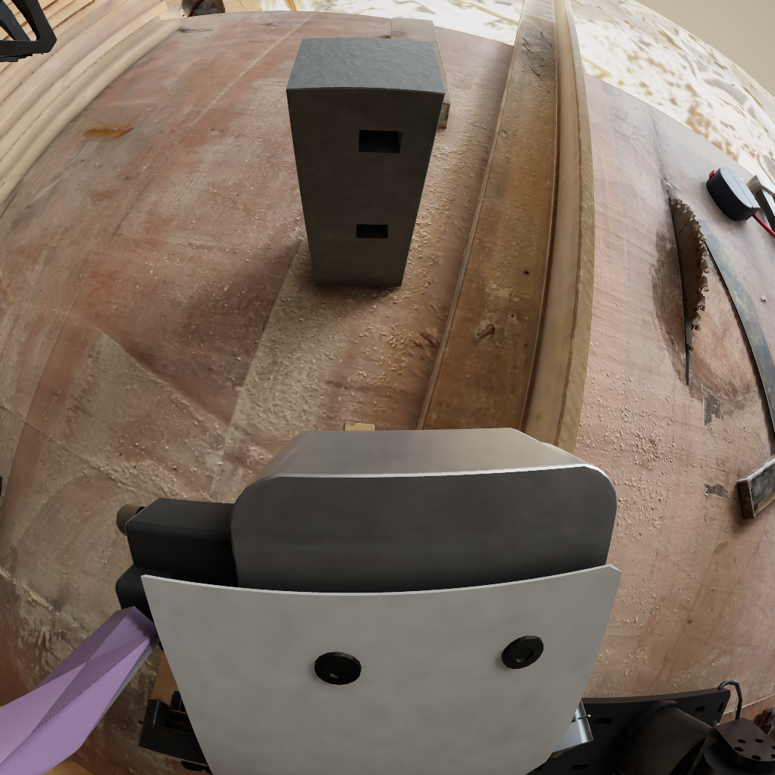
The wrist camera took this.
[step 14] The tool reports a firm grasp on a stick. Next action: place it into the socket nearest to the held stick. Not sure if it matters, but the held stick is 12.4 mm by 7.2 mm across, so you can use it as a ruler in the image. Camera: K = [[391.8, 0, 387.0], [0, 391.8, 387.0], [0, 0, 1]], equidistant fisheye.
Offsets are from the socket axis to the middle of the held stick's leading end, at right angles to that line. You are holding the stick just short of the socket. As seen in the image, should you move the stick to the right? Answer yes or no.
Yes
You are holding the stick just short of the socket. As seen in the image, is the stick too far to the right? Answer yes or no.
No
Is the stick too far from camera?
No
